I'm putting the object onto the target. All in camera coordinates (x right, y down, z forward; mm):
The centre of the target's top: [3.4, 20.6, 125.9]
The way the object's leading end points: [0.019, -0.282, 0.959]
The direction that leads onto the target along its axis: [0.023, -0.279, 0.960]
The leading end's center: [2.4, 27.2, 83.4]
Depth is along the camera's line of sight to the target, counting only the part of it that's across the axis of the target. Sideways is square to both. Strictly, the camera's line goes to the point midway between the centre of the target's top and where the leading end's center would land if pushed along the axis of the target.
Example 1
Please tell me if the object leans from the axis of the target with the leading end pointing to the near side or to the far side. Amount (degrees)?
0°
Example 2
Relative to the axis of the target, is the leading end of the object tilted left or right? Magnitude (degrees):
0°
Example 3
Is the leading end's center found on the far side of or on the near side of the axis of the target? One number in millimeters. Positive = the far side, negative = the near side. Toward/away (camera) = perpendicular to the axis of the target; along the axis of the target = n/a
-5.5
